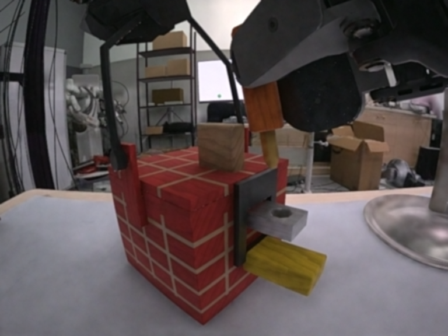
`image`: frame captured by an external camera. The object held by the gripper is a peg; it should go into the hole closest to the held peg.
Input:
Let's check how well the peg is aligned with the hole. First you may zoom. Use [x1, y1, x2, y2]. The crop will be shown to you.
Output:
[170, 70, 350, 250]
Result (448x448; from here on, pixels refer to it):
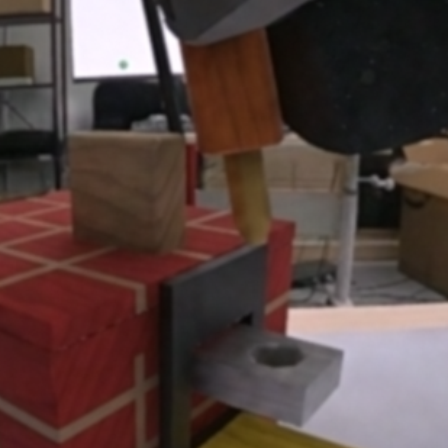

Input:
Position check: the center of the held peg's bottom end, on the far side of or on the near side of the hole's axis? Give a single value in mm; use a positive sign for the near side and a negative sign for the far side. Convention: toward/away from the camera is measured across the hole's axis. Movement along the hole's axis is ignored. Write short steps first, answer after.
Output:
Leading end at [256, 243], hole at [276, 354]
Gap along the axis ≈ 17.3 mm
Pushed straight in, it lands at [251, 341]
Its miss has a component of 11.0 px to the far side
Scale that way ≈ 2.59 px/mm
Offset = 11.0 / 2.59 = 4.2 mm
Final answer: -4.2

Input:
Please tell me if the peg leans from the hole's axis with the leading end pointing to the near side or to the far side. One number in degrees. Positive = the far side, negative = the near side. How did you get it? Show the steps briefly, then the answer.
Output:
If it were straight, the peg would be seen about 75° from end-on
It's seen about 80° from end-on
Its back end leans 80 - 75 = 5° to the far side, so its leading end points to the near side
Final answer: -5

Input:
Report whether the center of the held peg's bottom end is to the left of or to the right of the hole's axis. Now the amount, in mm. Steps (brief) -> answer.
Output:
Leading end at [256, 243], hole at [276, 354]
Gap along the axis ≈ 17.3 mm
Pushed straight in, it lands at [251, 341]
Its miss has a component of 26.5 px left
Scale that way ≈ 5.95 px/mm
Offset = 26.5 / 5.95 = 4.5 mm
Final answer: 4.5 mm left

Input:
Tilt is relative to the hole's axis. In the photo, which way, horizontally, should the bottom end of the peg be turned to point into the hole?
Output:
Left

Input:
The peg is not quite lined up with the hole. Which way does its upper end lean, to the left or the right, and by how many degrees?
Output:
To the left, 10°

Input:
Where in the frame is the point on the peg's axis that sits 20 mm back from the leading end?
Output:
[236, 119]

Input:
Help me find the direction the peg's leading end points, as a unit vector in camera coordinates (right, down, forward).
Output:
[0.17, 0.98, 0.14]

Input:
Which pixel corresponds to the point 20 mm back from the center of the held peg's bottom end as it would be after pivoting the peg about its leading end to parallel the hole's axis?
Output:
[258, 118]
